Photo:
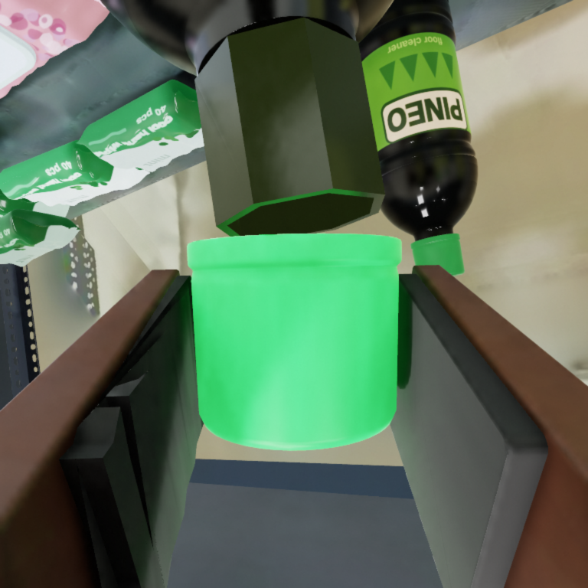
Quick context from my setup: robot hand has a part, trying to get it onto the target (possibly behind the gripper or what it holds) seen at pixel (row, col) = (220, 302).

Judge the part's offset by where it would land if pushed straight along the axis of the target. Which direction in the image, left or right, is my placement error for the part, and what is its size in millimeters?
Left, 1.7 mm
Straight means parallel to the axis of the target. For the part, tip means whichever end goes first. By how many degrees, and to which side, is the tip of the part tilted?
8° to the right
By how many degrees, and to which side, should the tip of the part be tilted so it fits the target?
8° to the left
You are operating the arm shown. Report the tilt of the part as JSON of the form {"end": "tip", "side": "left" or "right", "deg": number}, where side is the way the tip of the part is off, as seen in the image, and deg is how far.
{"end": "tip", "side": "right", "deg": 8}
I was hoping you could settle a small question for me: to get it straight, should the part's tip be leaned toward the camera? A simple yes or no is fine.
No
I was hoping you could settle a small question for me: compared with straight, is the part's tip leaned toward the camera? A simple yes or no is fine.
Yes
